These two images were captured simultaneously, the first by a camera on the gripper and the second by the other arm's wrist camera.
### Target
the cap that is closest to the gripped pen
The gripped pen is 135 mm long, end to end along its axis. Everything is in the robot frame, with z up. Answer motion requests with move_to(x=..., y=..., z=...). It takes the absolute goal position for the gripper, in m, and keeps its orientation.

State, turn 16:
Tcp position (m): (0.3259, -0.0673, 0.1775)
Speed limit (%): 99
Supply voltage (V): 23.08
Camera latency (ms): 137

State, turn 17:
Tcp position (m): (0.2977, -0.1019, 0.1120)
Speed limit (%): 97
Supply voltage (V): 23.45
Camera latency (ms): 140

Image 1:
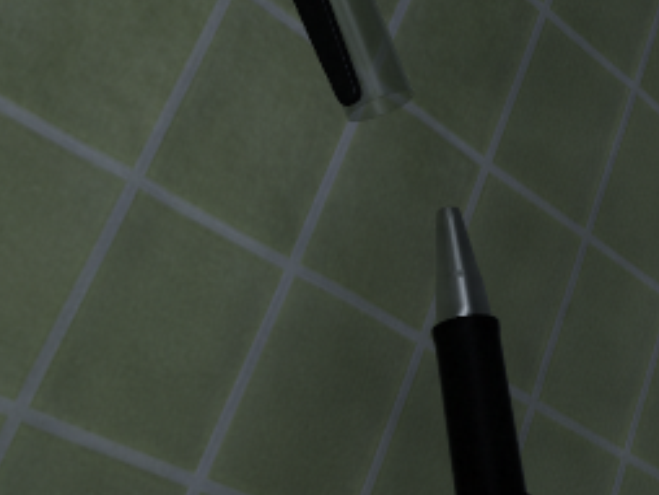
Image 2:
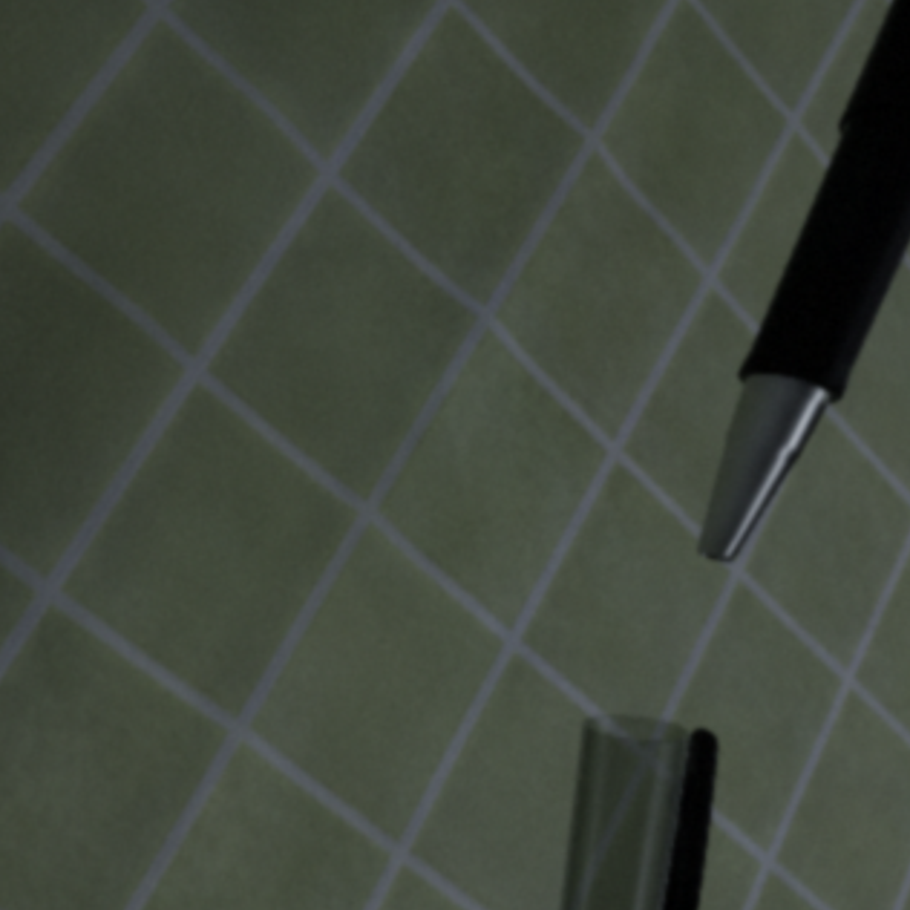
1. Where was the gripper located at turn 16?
(0.3259, -0.0673, 0.1775)
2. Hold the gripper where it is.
move_to(x=0.2977, y=-0.1019, z=0.1120)
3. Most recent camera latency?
140 ms
